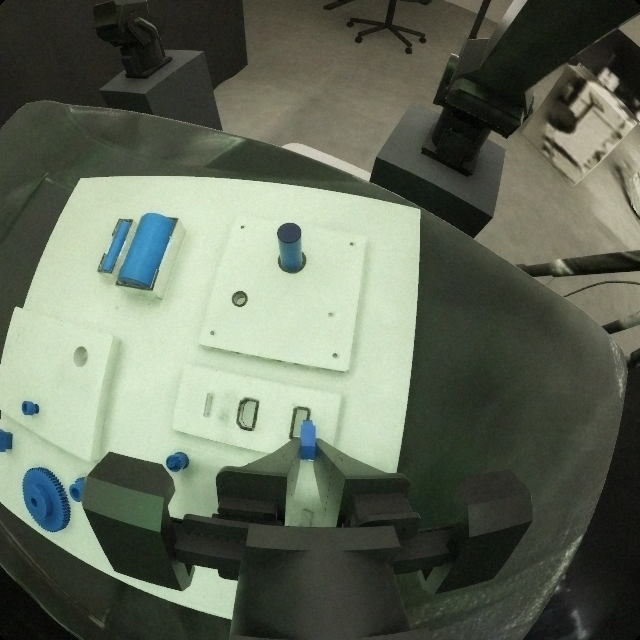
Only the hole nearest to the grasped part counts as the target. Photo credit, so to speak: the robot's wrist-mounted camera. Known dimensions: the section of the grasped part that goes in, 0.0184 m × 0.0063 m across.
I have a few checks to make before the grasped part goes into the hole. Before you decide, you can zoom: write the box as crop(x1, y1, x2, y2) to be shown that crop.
crop(260, 390, 360, 490)
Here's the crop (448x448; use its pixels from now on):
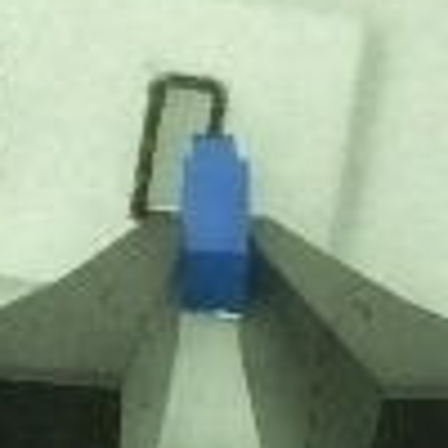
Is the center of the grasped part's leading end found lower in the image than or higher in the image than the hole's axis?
lower
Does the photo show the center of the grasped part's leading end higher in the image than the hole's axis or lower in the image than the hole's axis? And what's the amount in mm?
lower, 5.3 mm
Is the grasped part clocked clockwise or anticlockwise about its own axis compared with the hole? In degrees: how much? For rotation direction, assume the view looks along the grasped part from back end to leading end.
anticlockwise, 5°
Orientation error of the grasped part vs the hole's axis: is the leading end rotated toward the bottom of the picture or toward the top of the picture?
up
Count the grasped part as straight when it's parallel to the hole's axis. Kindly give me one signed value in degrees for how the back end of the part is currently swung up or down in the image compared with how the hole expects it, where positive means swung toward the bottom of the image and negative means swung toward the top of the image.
+23°
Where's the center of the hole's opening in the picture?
[179, 151]
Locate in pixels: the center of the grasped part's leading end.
[208, 188]
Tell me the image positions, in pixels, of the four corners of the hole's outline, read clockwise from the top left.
[165, 85], [214, 93], [193, 217], [144, 209]
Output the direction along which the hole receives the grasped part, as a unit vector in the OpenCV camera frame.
[-0.05, 0.27, 0.96]
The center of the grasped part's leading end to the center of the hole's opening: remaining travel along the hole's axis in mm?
Unclear from nearly end-on: probably 0 to 20 mm. A look from the side would help.
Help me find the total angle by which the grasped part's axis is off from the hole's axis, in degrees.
23°
